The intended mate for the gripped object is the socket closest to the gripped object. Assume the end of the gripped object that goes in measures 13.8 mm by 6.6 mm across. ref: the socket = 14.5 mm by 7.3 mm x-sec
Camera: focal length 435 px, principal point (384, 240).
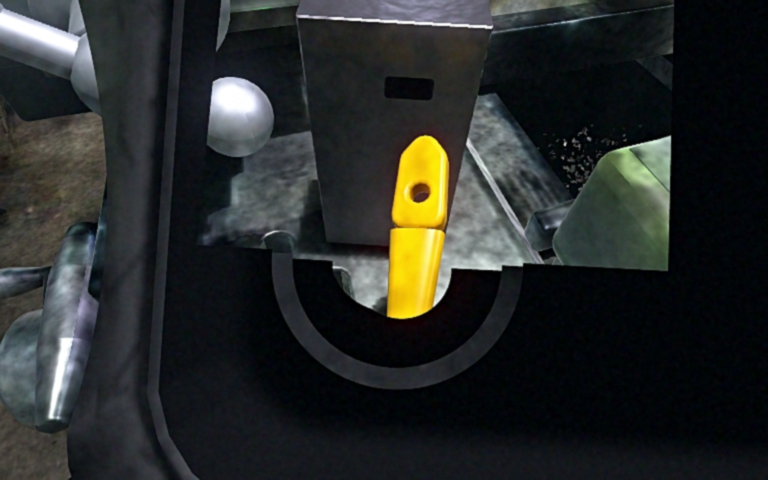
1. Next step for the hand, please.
Tilt the gripped object's rear end 4° right and 19° toward the camera, pivoting on its leading end. Twist it 15° clockwise, as seen from its rear end. Shift the gripped object 5.5 mm left and 3.6 mm toward the camera. Then slide it straight in.
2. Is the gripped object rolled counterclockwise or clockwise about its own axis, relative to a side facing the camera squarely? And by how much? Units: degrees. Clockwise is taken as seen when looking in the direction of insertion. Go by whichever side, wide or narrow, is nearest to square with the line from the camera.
13° counterclockwise
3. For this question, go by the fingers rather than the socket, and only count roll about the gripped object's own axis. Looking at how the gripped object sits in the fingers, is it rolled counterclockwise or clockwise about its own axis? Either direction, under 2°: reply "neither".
Counterclockwise
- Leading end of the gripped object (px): (427, 140)
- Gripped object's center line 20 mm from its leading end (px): (420, 207)
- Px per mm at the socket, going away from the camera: 3.0
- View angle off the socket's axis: 34°
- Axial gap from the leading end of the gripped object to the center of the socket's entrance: 18.5 mm
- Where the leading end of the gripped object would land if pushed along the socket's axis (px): (427, 99)
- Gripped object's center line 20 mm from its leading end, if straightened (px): (426, 193)
